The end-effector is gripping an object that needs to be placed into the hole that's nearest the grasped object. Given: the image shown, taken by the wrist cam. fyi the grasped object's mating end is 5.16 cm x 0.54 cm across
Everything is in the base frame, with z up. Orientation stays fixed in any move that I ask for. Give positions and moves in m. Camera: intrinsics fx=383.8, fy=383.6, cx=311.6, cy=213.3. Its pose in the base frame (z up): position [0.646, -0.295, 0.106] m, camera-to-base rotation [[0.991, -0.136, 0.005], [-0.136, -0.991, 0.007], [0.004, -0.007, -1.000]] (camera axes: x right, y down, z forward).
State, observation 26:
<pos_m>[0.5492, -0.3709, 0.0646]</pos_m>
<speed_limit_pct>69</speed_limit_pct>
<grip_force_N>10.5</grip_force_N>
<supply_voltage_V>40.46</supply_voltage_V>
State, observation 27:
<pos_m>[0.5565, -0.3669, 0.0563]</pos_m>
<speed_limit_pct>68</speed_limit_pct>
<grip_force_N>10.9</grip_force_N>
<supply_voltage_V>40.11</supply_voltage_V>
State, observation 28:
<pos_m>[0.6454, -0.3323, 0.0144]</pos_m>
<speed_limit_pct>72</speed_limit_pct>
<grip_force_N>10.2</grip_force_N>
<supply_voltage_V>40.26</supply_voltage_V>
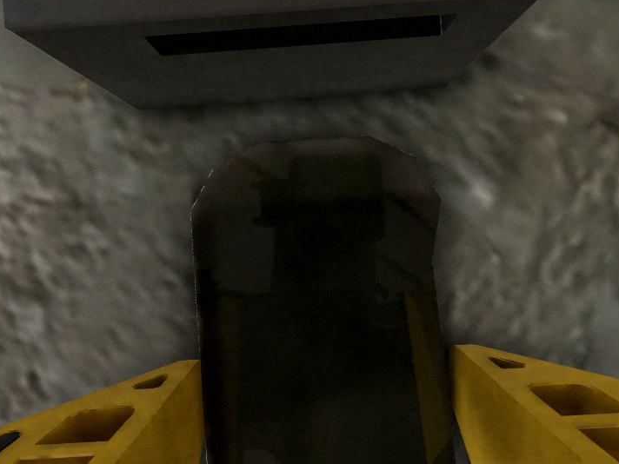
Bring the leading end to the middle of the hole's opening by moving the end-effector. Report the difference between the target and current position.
[0.0007, 0.0149, 0.0194]
